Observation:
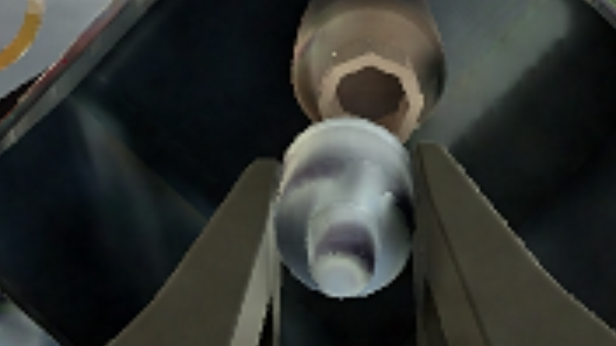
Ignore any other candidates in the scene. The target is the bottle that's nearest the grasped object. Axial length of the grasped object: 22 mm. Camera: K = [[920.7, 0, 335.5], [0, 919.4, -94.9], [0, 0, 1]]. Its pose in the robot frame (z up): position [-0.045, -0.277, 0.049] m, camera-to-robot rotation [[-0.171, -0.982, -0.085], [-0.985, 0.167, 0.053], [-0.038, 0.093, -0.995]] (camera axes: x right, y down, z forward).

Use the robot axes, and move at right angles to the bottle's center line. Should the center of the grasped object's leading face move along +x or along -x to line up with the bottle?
+x
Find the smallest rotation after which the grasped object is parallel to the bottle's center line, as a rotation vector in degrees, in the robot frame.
[0, 0, 0]
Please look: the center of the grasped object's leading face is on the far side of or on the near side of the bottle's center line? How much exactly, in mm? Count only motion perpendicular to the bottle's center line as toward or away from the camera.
Far side, 9.1 mm
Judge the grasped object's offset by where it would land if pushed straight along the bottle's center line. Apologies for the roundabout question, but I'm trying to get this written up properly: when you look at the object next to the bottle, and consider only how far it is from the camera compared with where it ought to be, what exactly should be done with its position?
Move it closer to the camera
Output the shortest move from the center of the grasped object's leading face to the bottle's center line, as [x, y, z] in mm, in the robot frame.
[8.5, -4.0, 0.0]
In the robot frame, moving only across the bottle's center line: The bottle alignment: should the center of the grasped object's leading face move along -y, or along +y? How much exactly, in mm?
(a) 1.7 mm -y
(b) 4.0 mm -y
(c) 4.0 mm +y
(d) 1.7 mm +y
b
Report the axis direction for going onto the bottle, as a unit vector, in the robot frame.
[0.00, 0.00, -1.00]
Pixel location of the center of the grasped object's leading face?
(348, 184)
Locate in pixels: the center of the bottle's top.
(369, 104)
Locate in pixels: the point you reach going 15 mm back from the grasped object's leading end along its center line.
(345, 240)
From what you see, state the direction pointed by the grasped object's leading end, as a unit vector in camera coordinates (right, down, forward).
[0.04, -0.09, 1.00]
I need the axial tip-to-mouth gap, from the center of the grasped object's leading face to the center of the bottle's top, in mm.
2.6 mm
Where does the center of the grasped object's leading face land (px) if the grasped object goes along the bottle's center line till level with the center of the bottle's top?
(349, 175)
